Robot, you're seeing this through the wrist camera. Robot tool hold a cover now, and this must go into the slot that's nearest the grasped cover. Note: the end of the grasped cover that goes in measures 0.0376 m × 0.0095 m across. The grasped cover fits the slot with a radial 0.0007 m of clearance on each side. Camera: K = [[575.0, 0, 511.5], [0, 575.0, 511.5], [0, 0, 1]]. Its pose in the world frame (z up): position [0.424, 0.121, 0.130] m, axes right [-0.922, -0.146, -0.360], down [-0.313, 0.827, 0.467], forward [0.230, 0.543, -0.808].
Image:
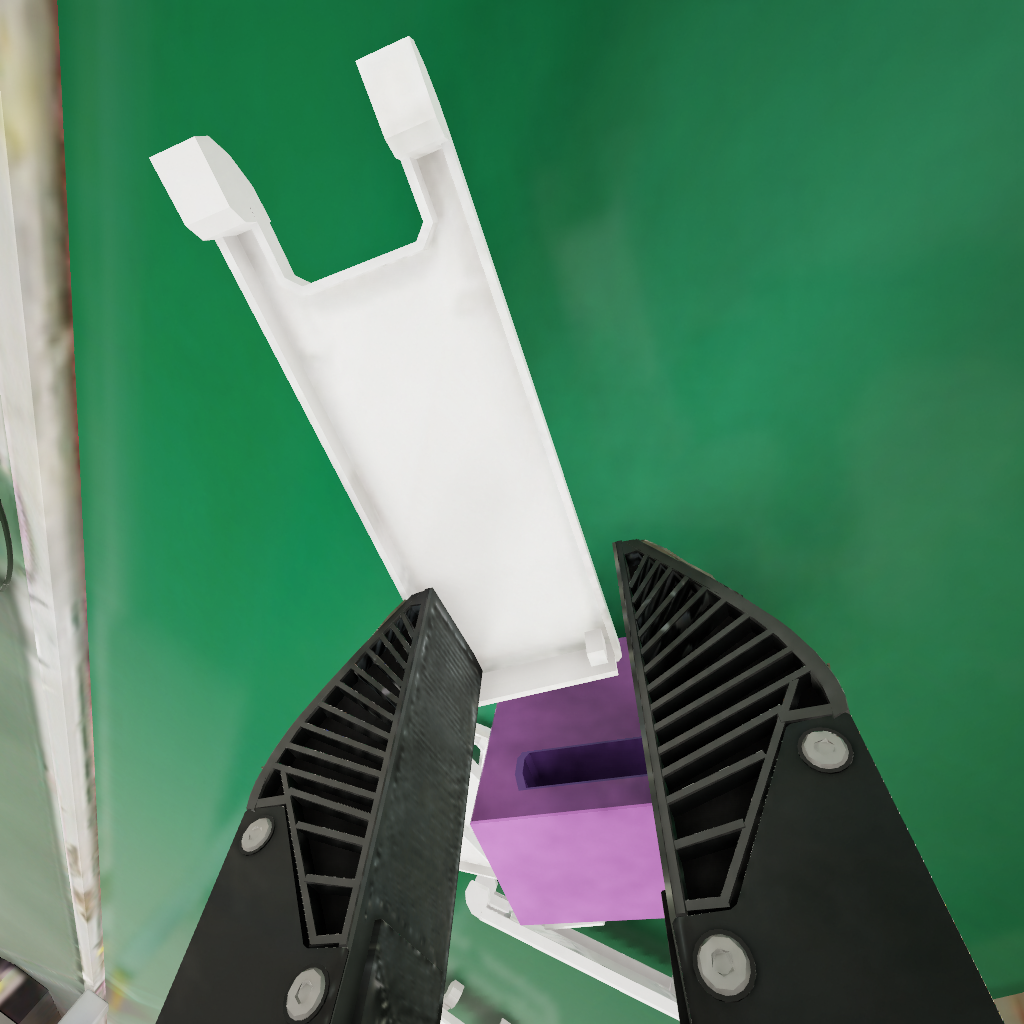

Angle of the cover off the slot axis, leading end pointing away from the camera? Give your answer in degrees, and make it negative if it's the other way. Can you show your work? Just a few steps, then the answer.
Leading end at [536, 677]
50 mm back along its center line: [449, 473]
If it were straight, that would be at [454, 465]
The difference has a component of 4.5 px toward the camera
At about 1.51 px/mm, that's 4.5 / 1.51 = 3.0 mm
Its tail end leans asin(3.0 / 50) = 3° that way, so its leading end points away from the camera
Answer: 3
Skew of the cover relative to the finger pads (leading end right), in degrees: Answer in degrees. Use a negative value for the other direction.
0
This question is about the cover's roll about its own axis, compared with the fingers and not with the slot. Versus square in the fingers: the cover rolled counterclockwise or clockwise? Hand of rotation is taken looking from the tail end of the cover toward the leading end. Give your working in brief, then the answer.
Across its leading end, its midline runs from [455, 696] to [622, 657]
Square in the fingers, that would run from [455, 693] to [623, 660]
So it's rolled about 3° counterclockwise
Answer: Counterclockwise
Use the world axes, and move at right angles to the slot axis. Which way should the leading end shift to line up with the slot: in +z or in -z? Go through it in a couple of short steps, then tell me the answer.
Move right ≈ 6.3 mm, along [-0.75, -0.41, -0.53]
Move away from the camera ≈ 7.6 mm, along [0.46, 0.25, -0.85]
z: 6.3 × -0.53 + 7.6 × -0.85 = -9.8 mm
Answer: -z
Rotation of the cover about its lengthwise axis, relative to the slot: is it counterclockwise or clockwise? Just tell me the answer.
Counterclockwise
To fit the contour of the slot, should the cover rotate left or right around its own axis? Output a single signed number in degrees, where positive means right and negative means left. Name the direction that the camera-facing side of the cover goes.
-5
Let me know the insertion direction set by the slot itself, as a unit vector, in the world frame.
[-0.48, 0.88, 0.00]
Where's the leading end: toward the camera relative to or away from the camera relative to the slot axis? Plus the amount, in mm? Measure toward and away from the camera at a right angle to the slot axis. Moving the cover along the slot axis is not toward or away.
Toward, 7.6 mm
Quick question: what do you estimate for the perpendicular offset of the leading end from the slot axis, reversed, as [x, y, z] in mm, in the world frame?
[-1.2, -0.6, -9.7]
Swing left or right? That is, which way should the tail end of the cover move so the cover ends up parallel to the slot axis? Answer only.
Right
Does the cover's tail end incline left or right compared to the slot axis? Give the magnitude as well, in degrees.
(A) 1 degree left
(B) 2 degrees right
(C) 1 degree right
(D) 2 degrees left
D
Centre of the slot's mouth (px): [596, 761]
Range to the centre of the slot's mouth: 15.8 cm
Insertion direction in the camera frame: [0.31, 0.88, 0.37]
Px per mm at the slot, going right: 4.0
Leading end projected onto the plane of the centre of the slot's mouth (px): [581, 794]
